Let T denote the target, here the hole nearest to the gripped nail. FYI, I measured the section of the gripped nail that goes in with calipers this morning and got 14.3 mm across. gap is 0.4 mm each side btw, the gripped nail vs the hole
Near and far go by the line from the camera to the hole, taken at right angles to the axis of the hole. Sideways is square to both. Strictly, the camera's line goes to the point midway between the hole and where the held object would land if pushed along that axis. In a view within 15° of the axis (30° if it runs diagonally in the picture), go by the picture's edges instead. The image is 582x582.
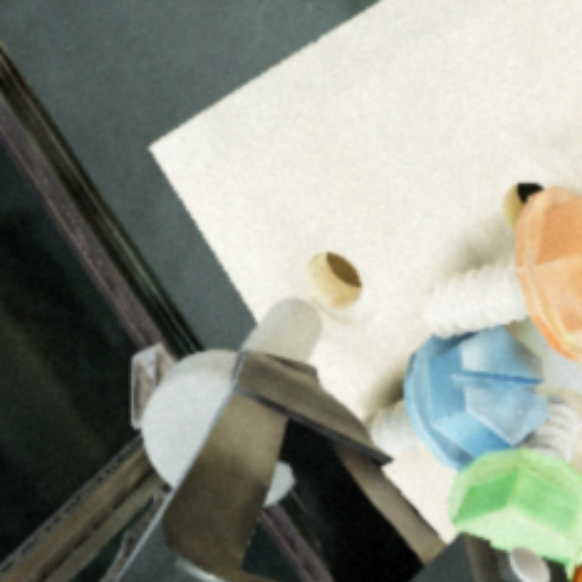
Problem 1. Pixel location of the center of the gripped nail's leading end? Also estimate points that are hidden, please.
(294, 323)
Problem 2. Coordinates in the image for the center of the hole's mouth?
(333, 281)
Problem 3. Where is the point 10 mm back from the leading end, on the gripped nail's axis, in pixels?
(283, 342)
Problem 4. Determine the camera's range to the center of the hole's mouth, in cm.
22.7 cm
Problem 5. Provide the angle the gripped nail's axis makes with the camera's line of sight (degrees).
31 degrees
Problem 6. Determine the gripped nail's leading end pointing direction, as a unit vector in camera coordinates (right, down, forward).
[0.33, -0.38, 0.86]
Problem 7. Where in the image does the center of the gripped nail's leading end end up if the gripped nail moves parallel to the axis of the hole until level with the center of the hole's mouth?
(315, 302)
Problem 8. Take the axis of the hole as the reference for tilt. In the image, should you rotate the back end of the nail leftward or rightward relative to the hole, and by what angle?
Leftward, 6°
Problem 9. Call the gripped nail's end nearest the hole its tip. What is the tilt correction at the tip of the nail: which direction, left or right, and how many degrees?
Right, 6°
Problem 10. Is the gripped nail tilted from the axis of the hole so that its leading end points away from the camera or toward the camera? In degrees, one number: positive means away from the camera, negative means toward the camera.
13
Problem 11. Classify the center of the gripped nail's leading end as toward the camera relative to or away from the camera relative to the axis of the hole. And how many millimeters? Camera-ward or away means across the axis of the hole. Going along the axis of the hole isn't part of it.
Away, 8.9 mm
